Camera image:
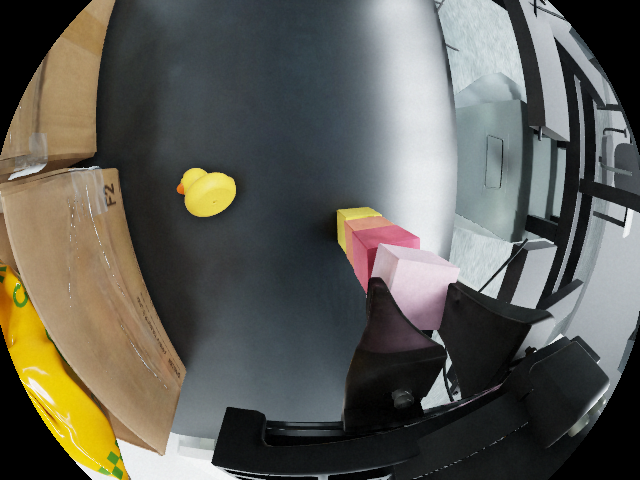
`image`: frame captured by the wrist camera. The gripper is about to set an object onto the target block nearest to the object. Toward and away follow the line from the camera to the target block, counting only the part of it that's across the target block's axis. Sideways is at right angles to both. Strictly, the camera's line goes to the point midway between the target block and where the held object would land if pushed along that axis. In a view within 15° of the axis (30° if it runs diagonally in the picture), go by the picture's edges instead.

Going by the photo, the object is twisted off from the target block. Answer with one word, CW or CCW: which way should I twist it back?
CCW
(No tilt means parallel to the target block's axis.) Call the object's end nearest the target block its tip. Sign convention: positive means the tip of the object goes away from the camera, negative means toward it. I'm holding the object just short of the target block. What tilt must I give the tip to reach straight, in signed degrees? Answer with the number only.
-11
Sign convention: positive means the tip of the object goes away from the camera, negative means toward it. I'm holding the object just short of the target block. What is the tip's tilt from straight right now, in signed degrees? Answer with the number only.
11
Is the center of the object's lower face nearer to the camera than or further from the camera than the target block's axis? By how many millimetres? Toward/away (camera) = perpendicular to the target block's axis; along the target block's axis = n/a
Nearer, 0.4 mm
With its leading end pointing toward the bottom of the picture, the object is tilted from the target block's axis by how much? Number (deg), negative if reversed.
0
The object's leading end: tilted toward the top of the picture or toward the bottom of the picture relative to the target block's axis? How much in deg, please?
0°
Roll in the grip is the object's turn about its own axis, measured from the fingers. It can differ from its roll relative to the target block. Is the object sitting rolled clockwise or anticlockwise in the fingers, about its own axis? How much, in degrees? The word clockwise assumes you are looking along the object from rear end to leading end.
Clockwise, 10°
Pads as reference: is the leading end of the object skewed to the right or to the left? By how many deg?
0°
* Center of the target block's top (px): (394,268)
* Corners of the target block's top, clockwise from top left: (366,247), (421,237), (417,286), (367,298)
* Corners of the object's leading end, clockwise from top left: (378,242), (431,251), (416,303), (365,298)
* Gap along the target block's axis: 7.9 mm
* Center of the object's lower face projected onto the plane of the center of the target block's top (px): (393,269)
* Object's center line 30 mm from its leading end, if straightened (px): (424,302)
